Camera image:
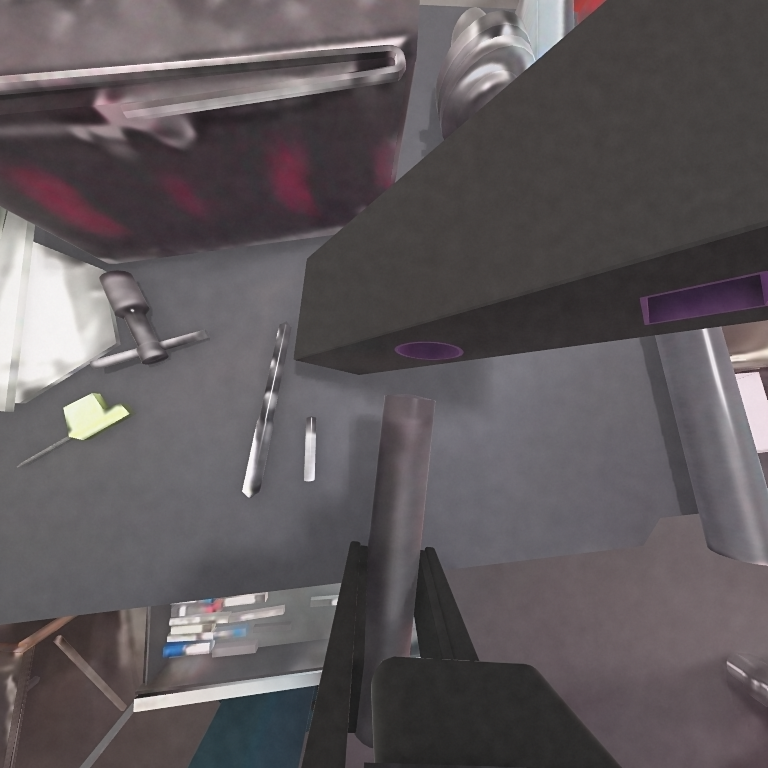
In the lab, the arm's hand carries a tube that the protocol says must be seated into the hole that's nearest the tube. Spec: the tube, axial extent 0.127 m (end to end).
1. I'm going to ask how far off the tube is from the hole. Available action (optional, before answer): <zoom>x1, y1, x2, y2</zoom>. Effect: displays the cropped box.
<zoom>250, 290, 550, 590</zoom>
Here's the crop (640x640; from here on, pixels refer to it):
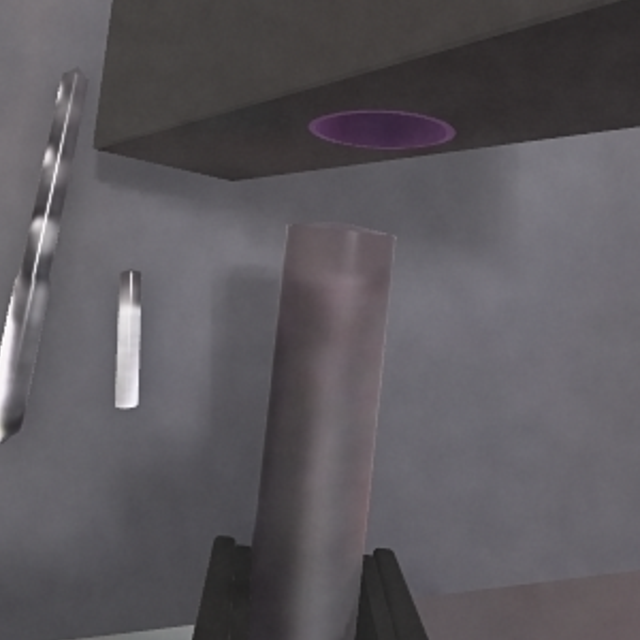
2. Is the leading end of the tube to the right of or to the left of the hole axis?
left
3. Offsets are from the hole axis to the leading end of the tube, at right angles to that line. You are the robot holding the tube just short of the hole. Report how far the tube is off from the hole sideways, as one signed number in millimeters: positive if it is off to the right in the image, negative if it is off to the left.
-6.5 mm
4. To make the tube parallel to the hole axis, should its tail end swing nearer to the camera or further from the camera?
nearer
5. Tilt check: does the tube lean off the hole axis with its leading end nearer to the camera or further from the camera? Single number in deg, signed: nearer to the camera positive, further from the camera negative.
6
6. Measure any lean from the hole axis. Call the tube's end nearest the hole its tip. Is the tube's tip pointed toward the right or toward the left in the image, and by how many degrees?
Toward the right, 3°
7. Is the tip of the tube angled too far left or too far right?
Too far right
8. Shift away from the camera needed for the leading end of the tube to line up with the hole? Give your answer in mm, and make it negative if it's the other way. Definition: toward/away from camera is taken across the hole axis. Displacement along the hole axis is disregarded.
1.5
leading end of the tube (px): (341, 222)
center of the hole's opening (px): (380, 131)
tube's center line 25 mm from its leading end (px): (327, 353)
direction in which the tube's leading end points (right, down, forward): [0.11, -0.99, 0.04]
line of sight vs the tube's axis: 89°
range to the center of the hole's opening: 11.3 cm
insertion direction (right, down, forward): [0.08, -0.99, 0.15]
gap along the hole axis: 18.7 mm
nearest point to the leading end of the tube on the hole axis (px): (375, 225)
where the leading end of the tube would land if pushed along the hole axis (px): (347, 128)
